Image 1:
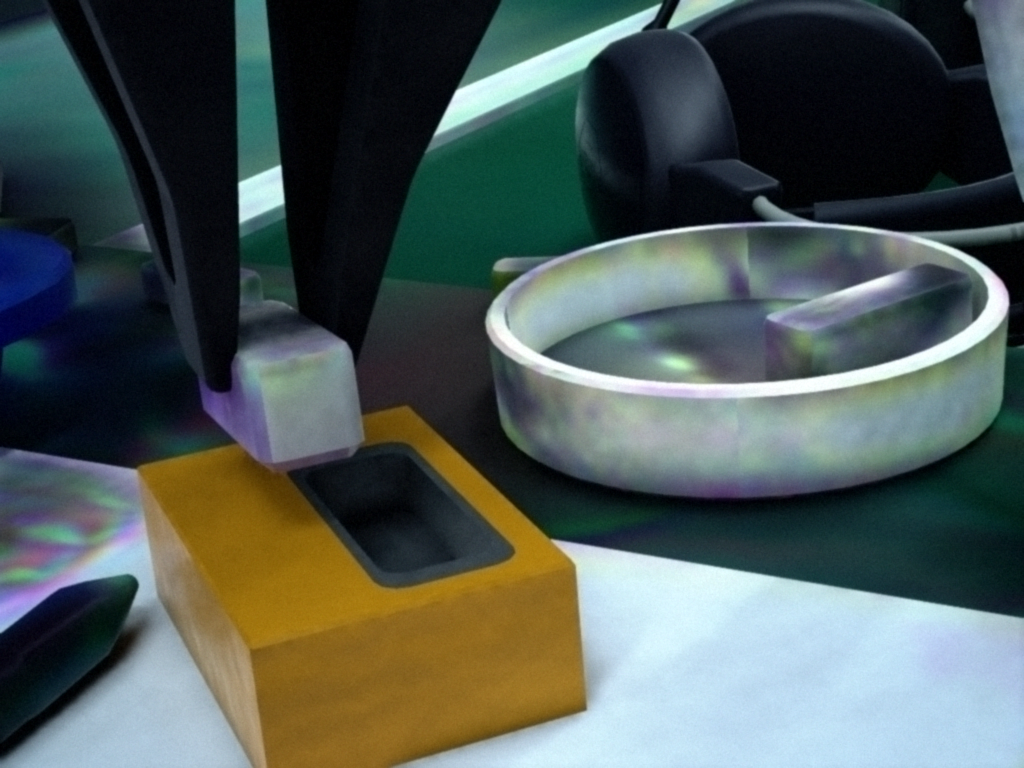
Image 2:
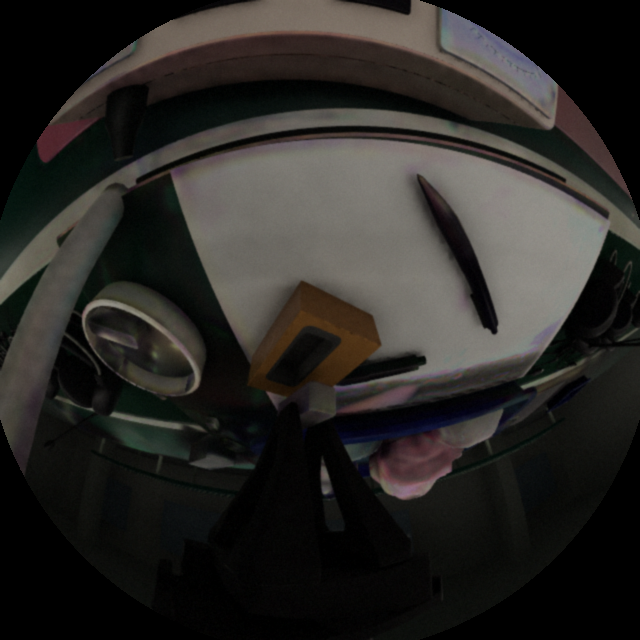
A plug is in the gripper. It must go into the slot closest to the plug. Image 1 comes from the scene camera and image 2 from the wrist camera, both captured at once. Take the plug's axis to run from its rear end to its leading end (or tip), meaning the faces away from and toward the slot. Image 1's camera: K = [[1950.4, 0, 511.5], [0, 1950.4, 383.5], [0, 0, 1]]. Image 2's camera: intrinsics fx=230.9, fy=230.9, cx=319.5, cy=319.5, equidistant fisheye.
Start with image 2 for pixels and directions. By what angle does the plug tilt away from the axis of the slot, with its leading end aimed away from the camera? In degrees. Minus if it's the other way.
-5
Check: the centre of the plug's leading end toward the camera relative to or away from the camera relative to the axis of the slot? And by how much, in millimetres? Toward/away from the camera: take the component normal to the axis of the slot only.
18.0 mm away
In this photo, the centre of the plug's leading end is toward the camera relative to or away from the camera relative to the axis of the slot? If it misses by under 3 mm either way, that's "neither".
Away
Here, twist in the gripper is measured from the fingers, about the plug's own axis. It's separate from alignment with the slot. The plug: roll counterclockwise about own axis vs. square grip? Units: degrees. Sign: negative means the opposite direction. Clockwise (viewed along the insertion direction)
-1
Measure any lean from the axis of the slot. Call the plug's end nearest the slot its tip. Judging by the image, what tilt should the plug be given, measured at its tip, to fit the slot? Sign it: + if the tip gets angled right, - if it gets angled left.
-3°
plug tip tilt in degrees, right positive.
3
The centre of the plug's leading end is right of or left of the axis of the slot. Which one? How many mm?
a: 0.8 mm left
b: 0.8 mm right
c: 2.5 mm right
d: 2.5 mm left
c
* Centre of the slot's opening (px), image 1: x=394, y=508
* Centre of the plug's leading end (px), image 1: x=282, y=435
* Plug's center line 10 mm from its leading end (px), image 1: x=271, y=368
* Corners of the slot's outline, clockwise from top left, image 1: x=299, y=473, x=401, y=449, x=500, y=548, x=385, y=577
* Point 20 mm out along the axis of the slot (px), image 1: x=379, y=374
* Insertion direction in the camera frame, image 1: [0.08, 0.93, 0.36]
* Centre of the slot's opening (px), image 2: x=299, y=361
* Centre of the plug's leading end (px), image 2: x=304, y=394
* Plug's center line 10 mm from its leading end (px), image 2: x=303, y=412
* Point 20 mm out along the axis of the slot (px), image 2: x=299, y=397
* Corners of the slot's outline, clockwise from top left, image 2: x=305, y=331, x=336, y=343, x=295, y=383, x=269, y=375
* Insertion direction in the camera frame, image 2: [-0.04, -0.68, 0.74]
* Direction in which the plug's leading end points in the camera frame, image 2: [0.02, -0.74, 0.67]
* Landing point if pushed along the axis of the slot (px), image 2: x=304, y=381
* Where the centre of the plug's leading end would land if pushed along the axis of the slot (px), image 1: x=289, y=489
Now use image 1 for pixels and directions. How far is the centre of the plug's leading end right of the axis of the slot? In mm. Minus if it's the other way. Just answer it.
-14.2
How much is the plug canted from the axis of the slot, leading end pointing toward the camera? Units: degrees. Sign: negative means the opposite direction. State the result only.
6
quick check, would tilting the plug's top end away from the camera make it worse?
yes
